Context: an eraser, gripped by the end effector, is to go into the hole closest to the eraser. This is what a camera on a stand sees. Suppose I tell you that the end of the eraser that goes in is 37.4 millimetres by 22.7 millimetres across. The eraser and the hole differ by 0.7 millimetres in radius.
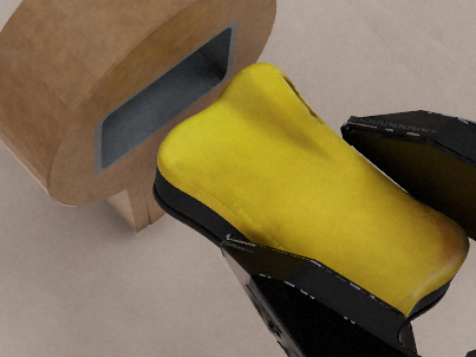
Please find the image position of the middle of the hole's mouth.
[166, 98]
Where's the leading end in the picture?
[199, 120]
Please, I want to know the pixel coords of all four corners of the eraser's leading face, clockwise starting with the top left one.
[152, 140], [251, 54], [241, 102], [148, 185]
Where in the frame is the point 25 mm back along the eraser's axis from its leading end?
[279, 192]
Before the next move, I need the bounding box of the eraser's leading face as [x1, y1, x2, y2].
[148, 54, 251, 185]
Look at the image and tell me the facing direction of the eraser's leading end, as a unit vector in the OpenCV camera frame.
[-0.71, -0.66, 0.24]
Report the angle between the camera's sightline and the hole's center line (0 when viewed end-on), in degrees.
69.4
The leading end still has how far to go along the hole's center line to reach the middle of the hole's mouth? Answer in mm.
8.0 mm
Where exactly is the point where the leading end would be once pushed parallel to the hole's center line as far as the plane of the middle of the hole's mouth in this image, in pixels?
[176, 97]
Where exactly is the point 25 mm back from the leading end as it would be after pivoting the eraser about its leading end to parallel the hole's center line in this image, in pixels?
[273, 196]
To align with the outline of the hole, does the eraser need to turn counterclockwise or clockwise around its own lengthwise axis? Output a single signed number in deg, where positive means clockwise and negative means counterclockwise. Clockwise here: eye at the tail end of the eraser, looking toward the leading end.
-0.6
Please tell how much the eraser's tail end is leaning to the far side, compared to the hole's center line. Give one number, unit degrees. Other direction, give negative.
2.3
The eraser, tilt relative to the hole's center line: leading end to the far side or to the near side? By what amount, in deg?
2.3° to the near side
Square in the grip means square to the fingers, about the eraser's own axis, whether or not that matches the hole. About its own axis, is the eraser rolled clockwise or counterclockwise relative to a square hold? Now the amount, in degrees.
0.9° clockwise
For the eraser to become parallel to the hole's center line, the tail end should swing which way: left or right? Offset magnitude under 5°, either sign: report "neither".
neither
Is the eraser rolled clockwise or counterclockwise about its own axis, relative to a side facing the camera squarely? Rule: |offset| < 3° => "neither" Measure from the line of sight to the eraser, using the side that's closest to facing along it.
clockwise
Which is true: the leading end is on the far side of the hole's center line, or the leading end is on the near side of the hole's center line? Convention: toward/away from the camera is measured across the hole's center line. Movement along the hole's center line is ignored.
far side
